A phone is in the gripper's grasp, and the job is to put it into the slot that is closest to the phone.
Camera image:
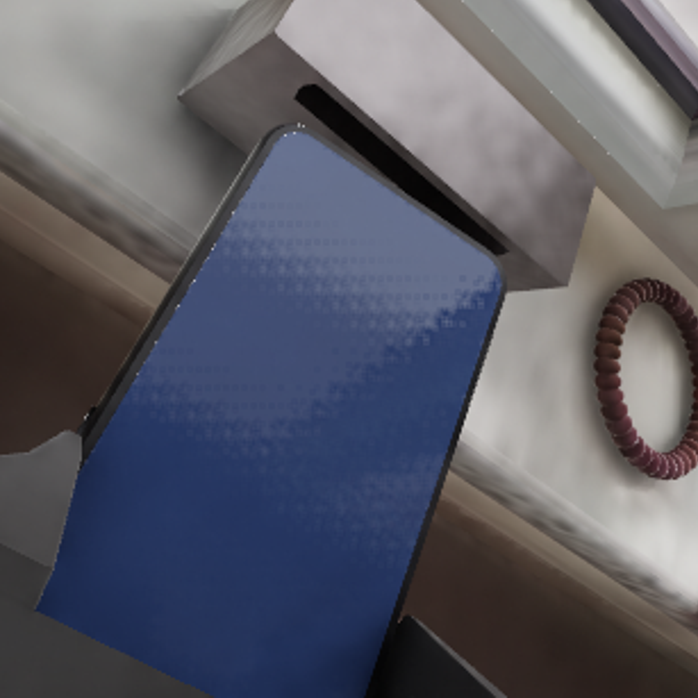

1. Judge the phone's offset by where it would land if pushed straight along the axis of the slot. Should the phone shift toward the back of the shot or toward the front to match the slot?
Toward the back
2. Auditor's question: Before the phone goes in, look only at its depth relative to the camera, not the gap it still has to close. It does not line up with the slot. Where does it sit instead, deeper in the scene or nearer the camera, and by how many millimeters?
Nearer the camera, 7 mm
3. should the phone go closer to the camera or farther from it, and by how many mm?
farther from the camera, 7 mm
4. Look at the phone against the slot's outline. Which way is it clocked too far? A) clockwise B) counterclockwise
B
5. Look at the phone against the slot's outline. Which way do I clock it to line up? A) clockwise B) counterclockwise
A
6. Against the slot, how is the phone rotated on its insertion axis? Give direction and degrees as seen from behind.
Anticlockwise 12°
